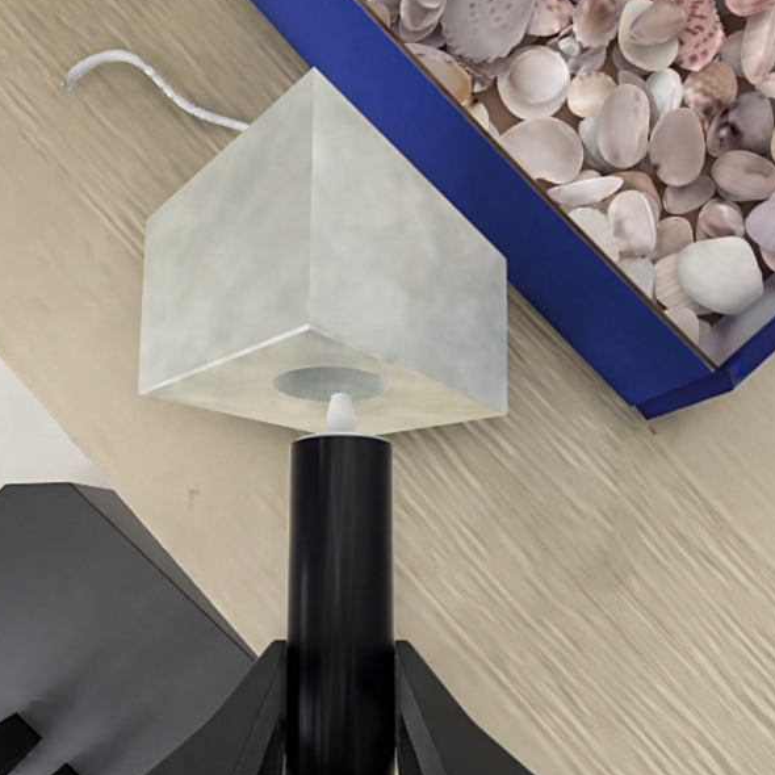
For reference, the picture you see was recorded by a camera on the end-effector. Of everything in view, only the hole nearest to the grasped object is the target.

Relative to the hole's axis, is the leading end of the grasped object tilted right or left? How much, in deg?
Left, 1°
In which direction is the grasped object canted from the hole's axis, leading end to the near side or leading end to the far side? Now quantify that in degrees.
Far side, 1°
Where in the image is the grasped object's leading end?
(341, 396)
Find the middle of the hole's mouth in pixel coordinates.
(331, 386)
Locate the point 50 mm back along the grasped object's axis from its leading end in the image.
(340, 615)
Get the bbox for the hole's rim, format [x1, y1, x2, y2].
[272, 366, 389, 401]
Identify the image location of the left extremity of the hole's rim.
(273, 385)
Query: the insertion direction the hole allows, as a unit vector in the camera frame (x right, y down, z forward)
[0.02, -1.00, 0.07]
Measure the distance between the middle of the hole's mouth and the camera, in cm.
11.3 cm
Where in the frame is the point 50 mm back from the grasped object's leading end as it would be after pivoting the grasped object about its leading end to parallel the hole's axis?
(337, 614)
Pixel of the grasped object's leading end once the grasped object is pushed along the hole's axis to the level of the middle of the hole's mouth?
(341, 389)
